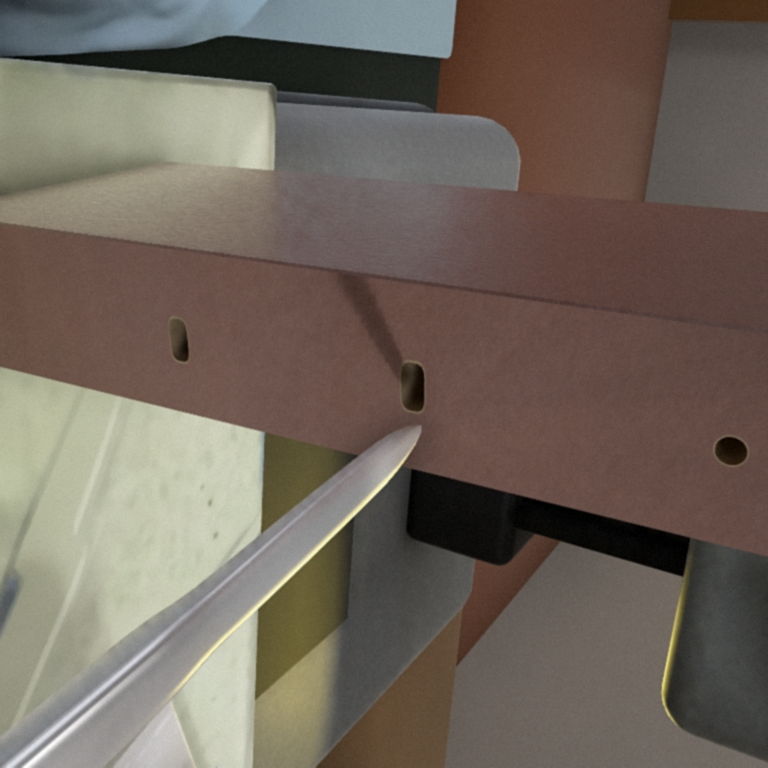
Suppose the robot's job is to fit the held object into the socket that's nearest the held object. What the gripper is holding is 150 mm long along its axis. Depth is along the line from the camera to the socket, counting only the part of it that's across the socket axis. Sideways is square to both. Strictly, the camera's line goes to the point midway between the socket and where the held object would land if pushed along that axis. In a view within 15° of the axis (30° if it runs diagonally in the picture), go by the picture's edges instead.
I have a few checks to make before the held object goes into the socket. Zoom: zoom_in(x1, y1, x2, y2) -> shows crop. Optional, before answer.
zoom_in(290, 320, 490, 520)
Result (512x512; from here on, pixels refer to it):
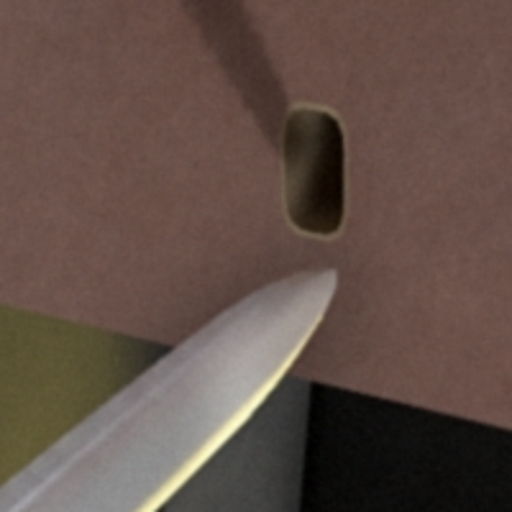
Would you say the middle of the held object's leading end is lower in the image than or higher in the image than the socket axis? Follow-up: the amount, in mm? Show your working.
Leading end at x=334, y=277, socket at x=314, y=172
Gap along the axis ≈ 2.5 mm
Pushed straight in, it lands at x=356, y=258
Its miss has a component of 94.3 px toward the bottom of the picture
Scale that way ≈ 20.42 px/mm
Offset = 94.3 / 20.42 = 4.6 mm
Answer: 4.6 mm lower
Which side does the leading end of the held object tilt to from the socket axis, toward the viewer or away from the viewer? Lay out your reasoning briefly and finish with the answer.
Leading end at x=334, y=277
20 mm back along its center line: x=153, y=437
If it were straight, that would be at x=114, y=461
The difference has a component of 43.6 px toward the viewer
At about 18.03 px/mm, that's 43.6 / 18.03 = 2.4 mm
Its tail end leans asin(2.4 / 20) = 7° that way, so its leading end points away from the viewer
Answer: away
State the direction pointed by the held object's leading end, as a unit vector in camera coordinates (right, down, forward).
[0.40, -0.28, 0.87]
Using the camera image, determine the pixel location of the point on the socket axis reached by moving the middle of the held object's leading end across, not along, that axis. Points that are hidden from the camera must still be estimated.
x=290, y=189
